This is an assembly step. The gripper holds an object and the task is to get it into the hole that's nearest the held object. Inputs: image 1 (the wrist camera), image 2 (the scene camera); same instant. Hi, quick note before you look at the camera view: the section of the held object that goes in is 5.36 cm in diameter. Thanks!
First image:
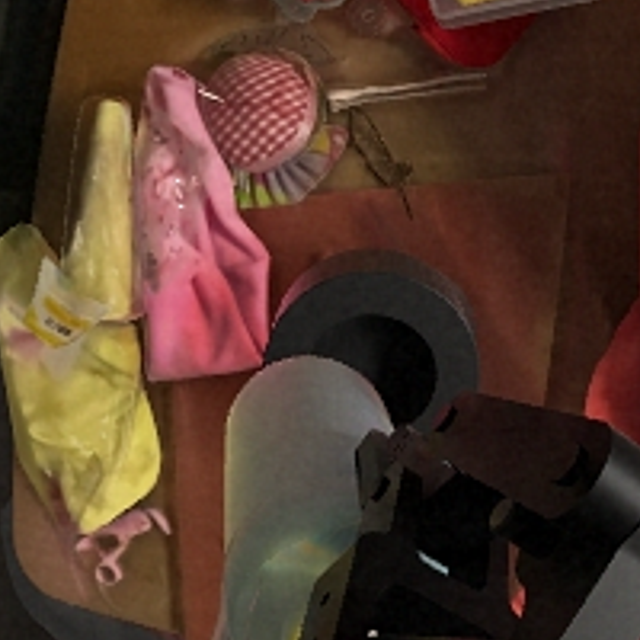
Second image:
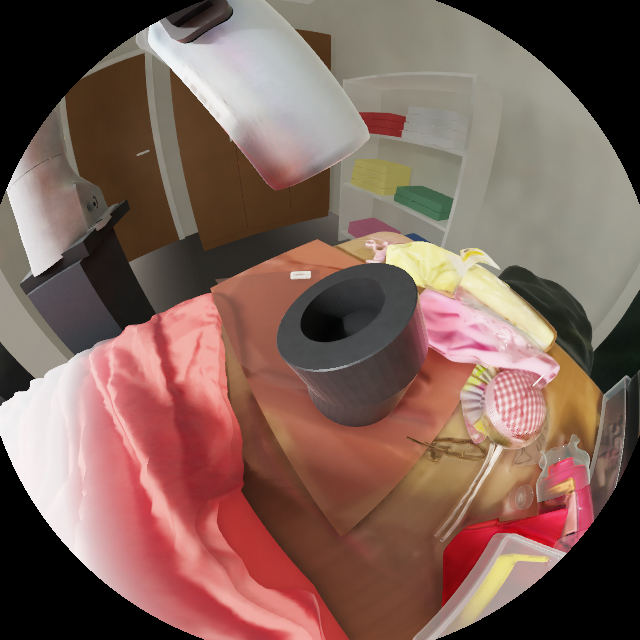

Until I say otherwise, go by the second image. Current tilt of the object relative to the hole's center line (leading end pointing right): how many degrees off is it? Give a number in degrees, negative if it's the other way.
5

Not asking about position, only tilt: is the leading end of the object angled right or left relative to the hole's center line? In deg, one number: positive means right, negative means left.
5

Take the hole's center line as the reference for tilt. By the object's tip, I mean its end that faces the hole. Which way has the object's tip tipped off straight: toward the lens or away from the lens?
Away from the lens, by 8°.

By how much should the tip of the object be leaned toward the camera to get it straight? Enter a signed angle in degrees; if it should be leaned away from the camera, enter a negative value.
8°

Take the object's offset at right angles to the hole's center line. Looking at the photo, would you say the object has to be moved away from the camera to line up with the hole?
Yes

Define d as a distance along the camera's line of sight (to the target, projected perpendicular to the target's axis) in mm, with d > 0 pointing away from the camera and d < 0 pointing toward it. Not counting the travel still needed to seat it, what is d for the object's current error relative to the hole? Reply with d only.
-3.5
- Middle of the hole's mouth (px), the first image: (371, 377)
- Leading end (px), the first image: (306, 428)
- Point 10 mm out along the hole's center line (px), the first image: (371, 386)
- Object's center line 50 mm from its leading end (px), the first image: (320, 497)
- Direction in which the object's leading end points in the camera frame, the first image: [-0.17, -0.21, 0.96]
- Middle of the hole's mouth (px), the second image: (340, 306)
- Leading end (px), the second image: (321, 162)
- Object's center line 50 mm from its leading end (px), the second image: (261, 80)
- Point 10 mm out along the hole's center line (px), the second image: (334, 294)
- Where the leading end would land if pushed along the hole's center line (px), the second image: (381, 290)
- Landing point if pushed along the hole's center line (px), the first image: (320, 343)

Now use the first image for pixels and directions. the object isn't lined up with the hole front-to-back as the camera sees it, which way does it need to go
back, away from the camera
